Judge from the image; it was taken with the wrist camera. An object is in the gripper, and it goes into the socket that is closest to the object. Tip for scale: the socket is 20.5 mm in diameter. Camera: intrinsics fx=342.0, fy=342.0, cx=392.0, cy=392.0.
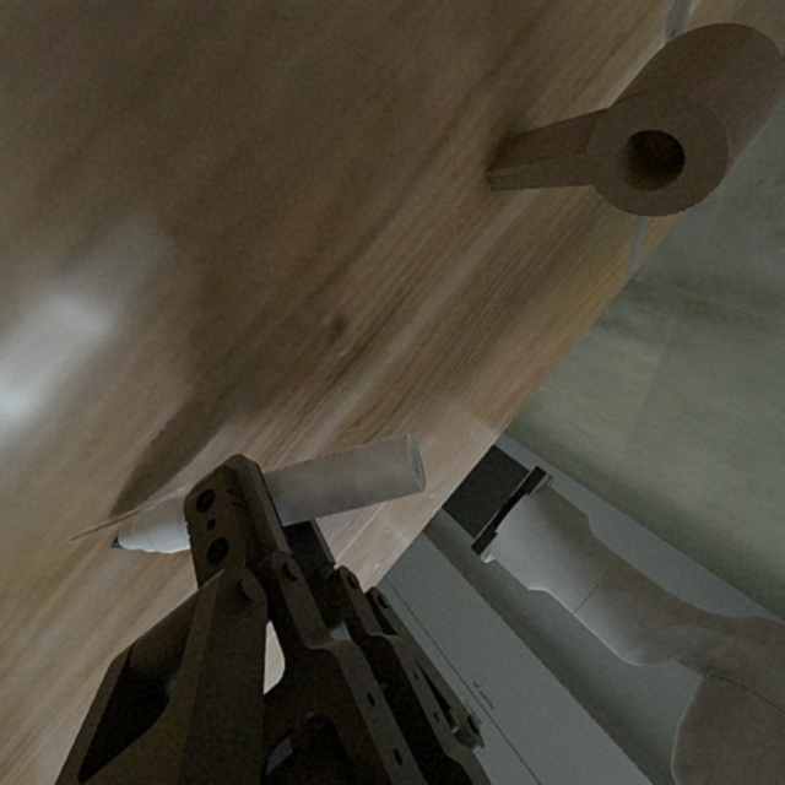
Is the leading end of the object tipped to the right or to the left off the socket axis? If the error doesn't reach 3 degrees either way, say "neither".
right
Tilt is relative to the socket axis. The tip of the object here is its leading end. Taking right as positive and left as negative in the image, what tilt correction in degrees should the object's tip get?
-34°
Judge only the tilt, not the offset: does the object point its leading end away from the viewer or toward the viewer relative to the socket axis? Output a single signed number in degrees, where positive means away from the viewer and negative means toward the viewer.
-11
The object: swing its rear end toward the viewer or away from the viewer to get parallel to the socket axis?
toward
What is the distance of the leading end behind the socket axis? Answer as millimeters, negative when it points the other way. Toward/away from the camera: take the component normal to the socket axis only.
-1
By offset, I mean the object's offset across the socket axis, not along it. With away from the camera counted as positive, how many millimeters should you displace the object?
1 mm
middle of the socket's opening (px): (647, 162)
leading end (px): (416, 461)
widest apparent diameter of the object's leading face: 61 px
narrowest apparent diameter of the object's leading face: 12 px
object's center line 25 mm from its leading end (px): (341, 480)
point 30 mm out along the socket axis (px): (589, 232)
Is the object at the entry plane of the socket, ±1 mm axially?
no
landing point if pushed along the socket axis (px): (661, 167)
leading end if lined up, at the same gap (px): (405, 451)
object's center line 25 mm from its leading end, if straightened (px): (362, 525)
